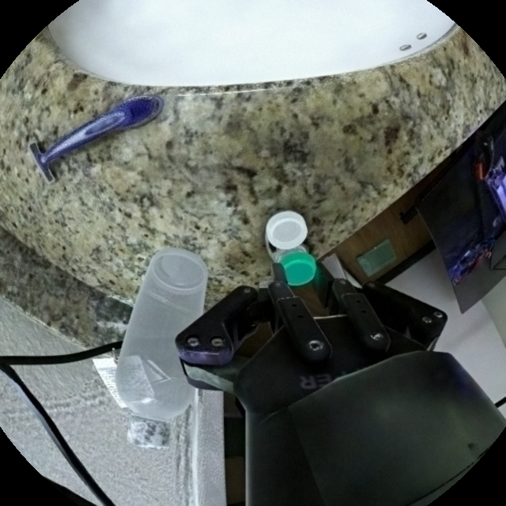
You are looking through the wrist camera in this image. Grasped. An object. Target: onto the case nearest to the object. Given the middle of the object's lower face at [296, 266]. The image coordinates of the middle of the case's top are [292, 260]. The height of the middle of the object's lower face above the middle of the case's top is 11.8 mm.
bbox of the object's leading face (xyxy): [277, 251, 315, 278]
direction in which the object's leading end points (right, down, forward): [-0.01, -0.67, 0.74]
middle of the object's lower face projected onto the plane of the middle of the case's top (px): [293, 255]
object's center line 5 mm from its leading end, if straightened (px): [297, 270]
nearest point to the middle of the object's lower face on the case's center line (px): [294, 270]
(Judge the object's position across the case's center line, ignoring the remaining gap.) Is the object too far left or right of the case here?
right
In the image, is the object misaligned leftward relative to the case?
No
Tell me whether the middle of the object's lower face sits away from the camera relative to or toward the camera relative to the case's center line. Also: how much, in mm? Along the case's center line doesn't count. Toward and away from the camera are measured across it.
toward, 4.8 mm
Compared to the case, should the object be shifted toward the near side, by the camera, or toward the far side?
Toward the far side, 4.8 mm.
